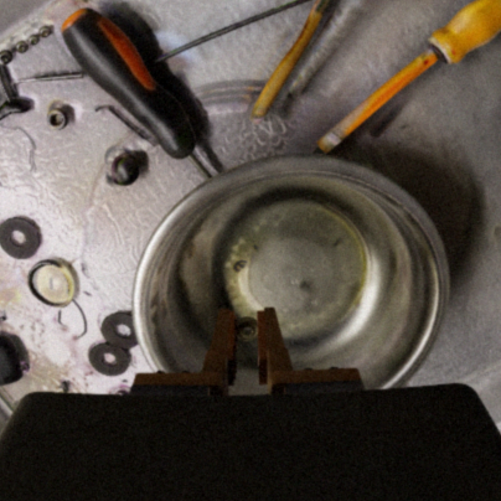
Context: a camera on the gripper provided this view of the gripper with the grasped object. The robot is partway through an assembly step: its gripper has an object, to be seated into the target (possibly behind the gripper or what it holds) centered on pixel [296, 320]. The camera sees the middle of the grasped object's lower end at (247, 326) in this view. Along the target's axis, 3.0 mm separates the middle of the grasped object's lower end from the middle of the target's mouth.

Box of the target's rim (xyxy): [145, 171, 437, 427]
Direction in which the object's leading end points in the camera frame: [0.06, -0.42, 0.90]
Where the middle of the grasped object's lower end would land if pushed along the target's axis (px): (247, 322)
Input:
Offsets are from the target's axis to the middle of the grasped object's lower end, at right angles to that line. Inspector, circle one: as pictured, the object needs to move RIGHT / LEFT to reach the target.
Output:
Right
